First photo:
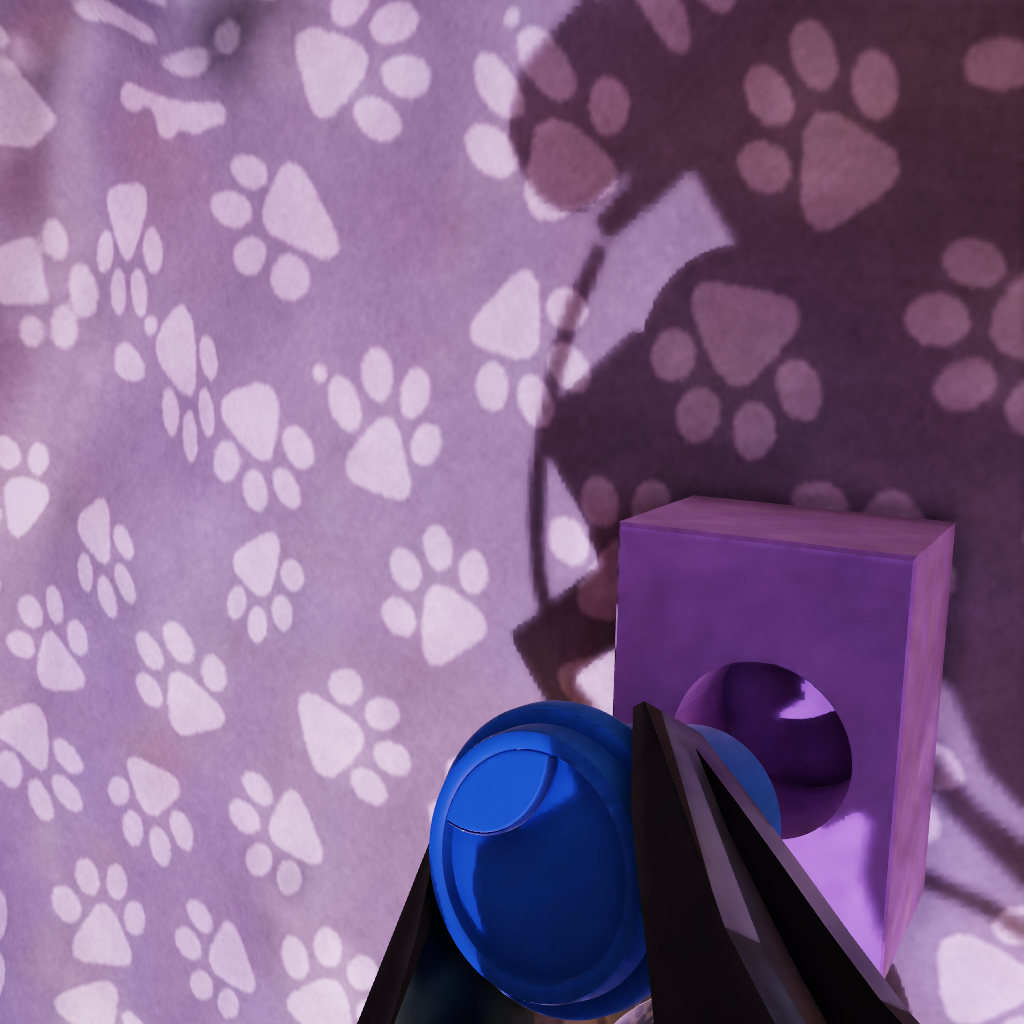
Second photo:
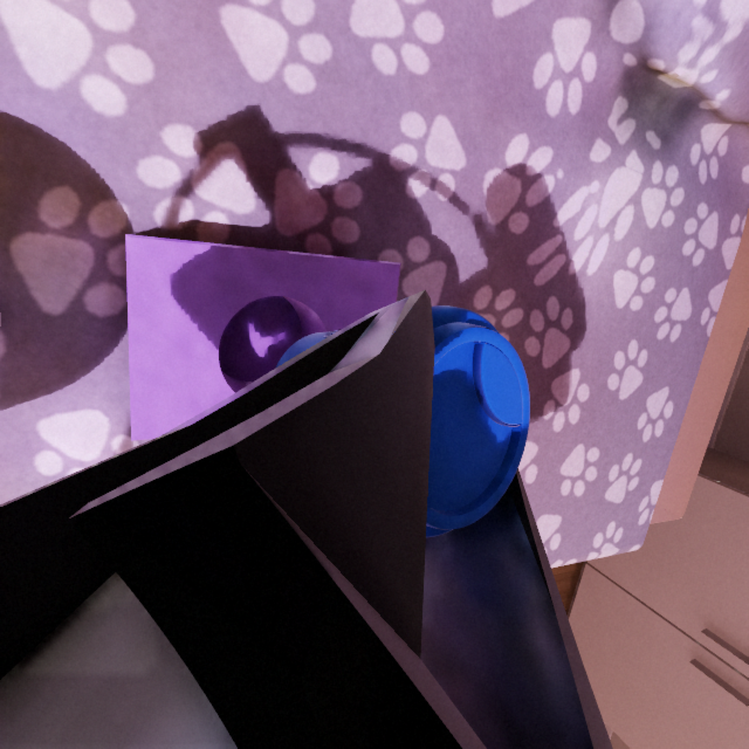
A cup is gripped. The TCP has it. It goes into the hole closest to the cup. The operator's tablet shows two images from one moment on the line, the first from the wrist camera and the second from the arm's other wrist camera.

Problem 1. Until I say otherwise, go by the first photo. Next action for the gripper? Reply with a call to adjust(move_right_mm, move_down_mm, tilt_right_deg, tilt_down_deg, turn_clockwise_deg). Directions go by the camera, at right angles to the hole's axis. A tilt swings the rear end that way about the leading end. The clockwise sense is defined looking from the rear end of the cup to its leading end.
adjust(-1.6, 1.2, 8, 12, 0)
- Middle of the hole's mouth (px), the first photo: (758, 750)
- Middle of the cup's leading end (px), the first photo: (701, 813)
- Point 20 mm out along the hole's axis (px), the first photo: (719, 790)
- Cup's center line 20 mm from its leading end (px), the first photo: (633, 833)
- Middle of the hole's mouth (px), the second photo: (277, 352)
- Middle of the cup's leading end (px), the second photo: (320, 390)
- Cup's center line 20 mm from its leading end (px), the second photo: (374, 404)
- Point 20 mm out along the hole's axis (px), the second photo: (298, 370)
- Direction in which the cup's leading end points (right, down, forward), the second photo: [-0.63, -0.11, 0.77]
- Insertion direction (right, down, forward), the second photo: [-0.45, -0.26, 0.85]
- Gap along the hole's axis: 32.5 mm
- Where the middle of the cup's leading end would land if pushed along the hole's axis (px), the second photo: (281, 358)
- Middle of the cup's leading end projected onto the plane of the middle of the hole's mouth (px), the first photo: (767, 745)
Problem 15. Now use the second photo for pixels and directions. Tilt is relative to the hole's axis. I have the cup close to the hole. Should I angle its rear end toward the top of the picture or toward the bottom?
Bottom
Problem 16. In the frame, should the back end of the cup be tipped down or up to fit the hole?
down
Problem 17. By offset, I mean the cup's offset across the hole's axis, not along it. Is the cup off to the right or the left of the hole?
It's off to the right.
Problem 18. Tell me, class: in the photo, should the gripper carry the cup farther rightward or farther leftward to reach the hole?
It should carry it farther leftward.
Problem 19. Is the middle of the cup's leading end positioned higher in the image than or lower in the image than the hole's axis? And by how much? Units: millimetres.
Lower, 1.7 mm
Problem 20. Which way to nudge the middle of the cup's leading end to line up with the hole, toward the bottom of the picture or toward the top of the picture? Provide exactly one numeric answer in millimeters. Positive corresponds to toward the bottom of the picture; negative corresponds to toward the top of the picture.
-1.7
